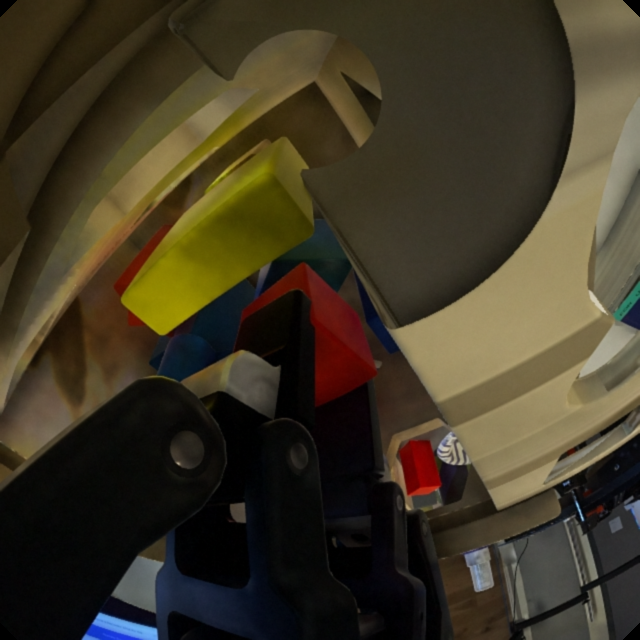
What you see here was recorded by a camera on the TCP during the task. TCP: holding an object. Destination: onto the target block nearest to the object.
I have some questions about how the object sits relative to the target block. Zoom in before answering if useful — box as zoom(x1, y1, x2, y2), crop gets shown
zoom(230, 220, 400, 390)
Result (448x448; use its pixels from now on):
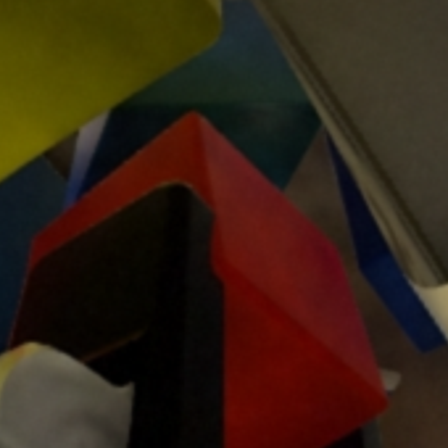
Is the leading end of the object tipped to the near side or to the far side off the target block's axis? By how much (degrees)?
0°
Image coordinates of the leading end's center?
(184, 241)
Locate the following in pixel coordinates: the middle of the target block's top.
(184, 187)
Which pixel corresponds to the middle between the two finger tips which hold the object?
(216, 328)
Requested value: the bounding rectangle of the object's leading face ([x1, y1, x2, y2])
[28, 104, 340, 348]
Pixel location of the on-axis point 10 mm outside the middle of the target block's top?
(184, 230)
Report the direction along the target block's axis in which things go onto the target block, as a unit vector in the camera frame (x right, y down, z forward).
[-0.05, -0.66, 0.75]
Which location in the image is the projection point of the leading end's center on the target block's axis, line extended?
(184, 243)
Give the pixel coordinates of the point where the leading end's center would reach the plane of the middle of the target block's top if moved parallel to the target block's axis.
(184, 185)
